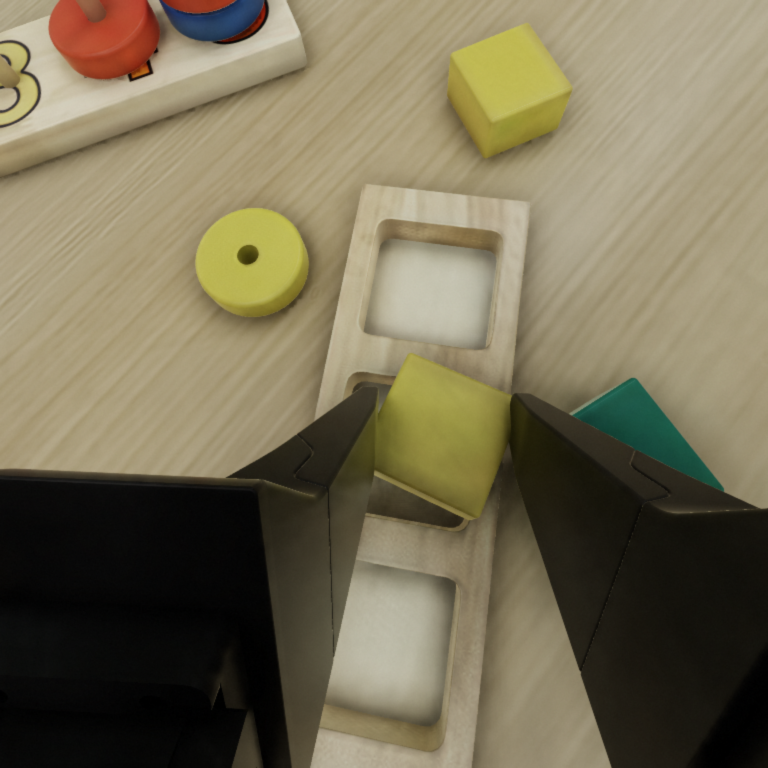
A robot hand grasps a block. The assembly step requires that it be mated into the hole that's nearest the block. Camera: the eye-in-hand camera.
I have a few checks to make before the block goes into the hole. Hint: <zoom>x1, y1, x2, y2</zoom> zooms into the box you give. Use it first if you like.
<zoom>220, 310, 610, 700</zoom>
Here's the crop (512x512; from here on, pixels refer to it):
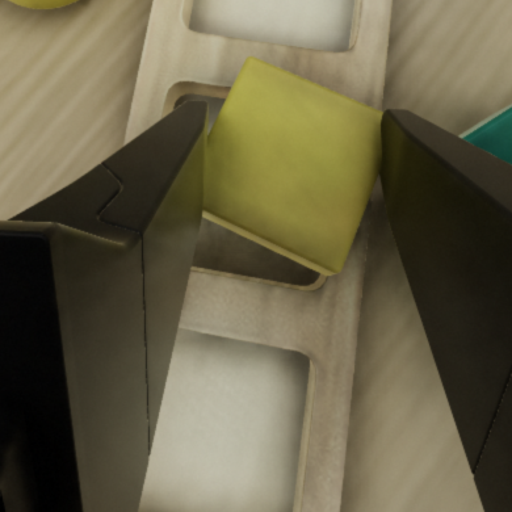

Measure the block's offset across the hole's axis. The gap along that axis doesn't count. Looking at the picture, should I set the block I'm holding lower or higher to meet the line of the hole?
lower

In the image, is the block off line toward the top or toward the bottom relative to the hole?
Toward the top

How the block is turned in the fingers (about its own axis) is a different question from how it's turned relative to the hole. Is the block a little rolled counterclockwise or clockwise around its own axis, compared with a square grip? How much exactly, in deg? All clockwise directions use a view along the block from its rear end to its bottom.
clockwise, 22.8 degrees

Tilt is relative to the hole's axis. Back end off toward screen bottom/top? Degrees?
Toward screen top, 6.2°

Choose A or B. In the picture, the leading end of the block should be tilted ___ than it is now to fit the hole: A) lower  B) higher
B

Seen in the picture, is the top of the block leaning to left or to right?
right

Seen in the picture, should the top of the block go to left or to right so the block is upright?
left

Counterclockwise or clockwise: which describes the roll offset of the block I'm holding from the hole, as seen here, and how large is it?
Clockwise, 15.3°.
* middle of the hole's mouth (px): (243, 180)
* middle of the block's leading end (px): (285, 169)
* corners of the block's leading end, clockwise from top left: (245, 73), (385, 134), (329, 278), (179, 206)
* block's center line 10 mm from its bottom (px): (290, 157)
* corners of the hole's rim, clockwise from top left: (169, 77), (349, 104), (326, 295), (133, 259)
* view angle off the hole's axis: 5.8 degrees

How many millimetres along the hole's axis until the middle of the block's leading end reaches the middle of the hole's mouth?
Hard to tell when looking along the axis: probably 2 to 16 mm. A side view would settle it.
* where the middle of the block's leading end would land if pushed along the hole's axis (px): (283, 172)
